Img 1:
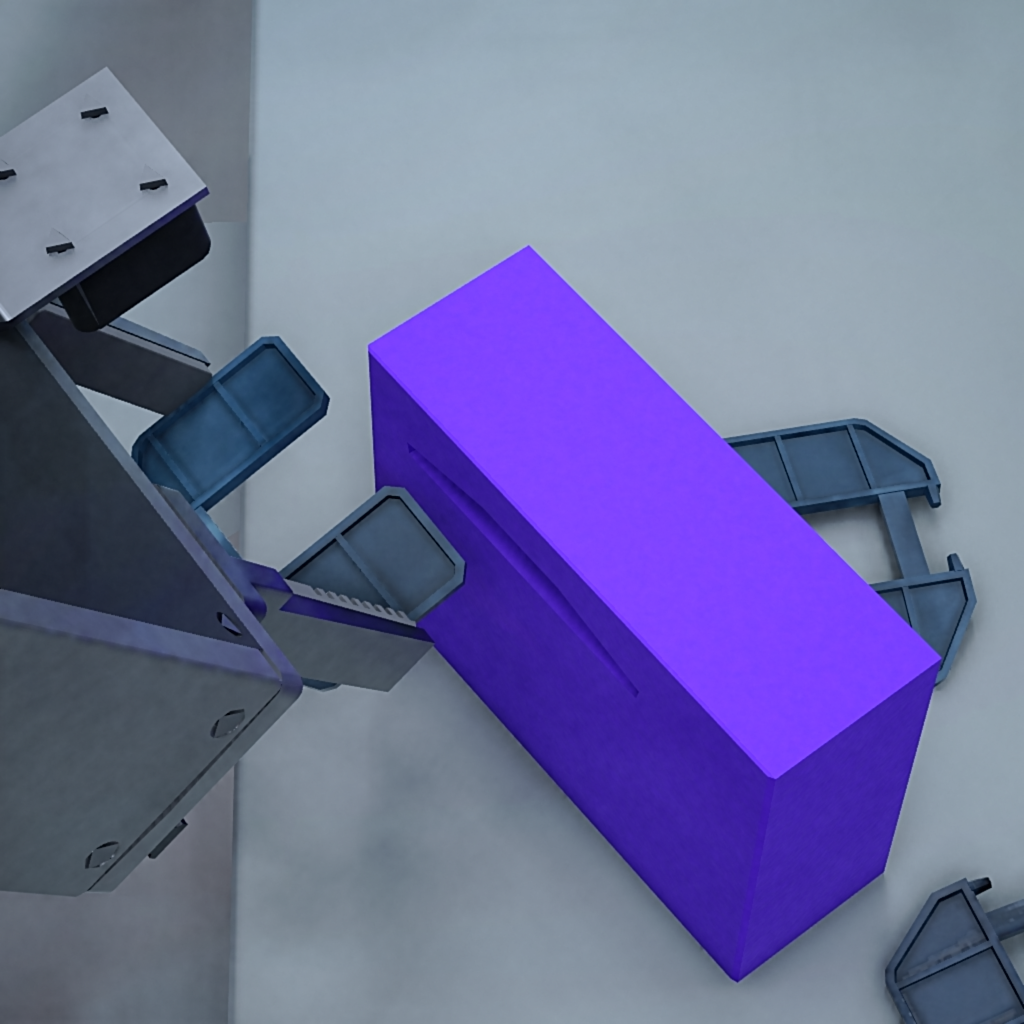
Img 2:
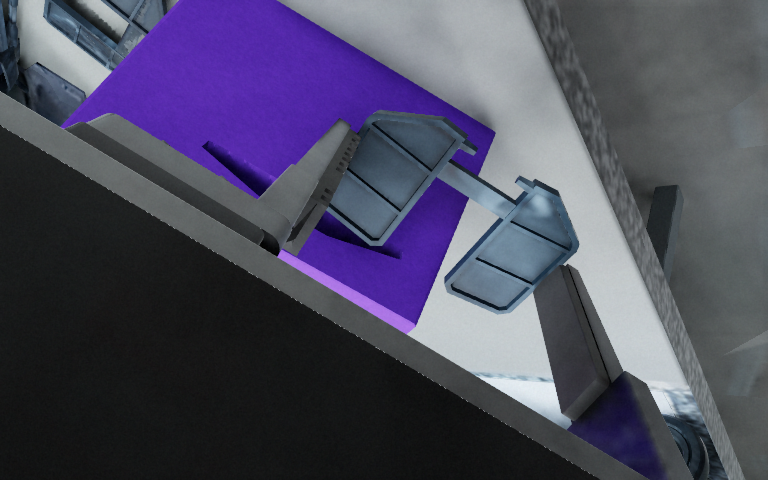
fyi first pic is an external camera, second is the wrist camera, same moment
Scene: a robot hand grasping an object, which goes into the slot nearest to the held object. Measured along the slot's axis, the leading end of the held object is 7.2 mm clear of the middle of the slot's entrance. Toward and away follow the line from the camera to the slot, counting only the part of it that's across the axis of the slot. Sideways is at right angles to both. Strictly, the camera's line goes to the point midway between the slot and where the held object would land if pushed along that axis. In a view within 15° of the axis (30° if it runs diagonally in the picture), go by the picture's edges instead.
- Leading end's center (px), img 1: [368, 445]
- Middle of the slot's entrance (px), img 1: [520, 560]
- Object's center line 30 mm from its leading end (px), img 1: [238, 550]
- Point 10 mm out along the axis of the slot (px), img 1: [475, 590]
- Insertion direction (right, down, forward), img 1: [0.78, -0.52, 0.34]
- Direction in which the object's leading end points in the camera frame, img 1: [0.78, -0.63, 0.04]
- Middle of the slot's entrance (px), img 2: [301, 206]
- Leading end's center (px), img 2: [411, 262]
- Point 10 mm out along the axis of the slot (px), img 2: [310, 189]
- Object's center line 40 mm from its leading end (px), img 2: [494, 165]
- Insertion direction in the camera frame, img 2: [-0.34, 0.42, 0.84]
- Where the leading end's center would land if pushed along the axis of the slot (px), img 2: [401, 272]
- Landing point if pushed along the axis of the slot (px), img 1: [401, 424]

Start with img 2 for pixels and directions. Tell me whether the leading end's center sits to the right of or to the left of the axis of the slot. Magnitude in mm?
Right, 34.7 mm

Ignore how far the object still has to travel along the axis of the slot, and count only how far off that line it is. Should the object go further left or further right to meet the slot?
left

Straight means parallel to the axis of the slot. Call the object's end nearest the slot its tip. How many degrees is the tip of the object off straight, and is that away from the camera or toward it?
19°, toward the camera

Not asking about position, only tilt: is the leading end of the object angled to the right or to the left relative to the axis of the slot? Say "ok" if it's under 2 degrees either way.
ok
